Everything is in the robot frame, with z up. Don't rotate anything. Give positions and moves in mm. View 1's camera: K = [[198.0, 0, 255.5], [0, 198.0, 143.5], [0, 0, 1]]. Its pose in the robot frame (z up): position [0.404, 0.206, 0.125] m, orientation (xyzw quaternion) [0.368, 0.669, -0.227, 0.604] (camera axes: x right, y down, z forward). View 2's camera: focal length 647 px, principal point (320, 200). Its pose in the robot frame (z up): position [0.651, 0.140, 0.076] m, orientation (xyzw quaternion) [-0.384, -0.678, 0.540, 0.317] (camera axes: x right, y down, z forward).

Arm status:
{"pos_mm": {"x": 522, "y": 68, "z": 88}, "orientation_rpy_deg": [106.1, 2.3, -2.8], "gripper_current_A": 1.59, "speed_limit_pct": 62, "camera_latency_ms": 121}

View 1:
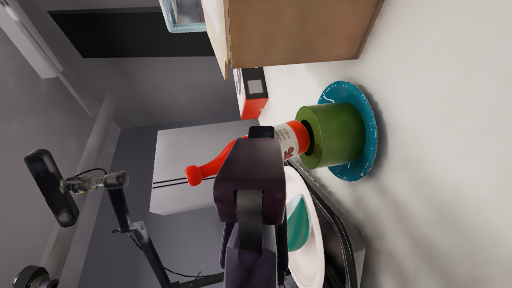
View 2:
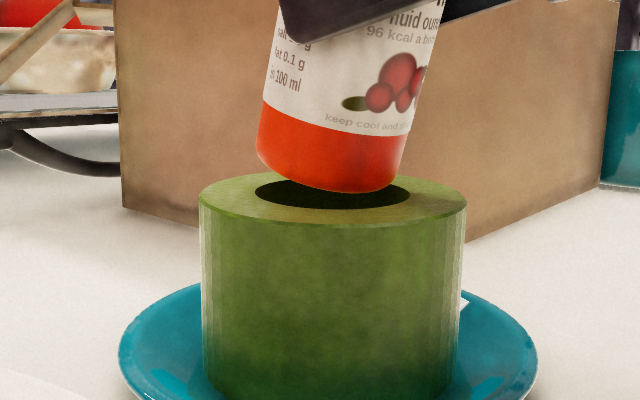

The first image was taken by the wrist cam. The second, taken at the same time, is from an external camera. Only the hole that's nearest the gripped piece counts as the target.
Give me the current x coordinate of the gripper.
522
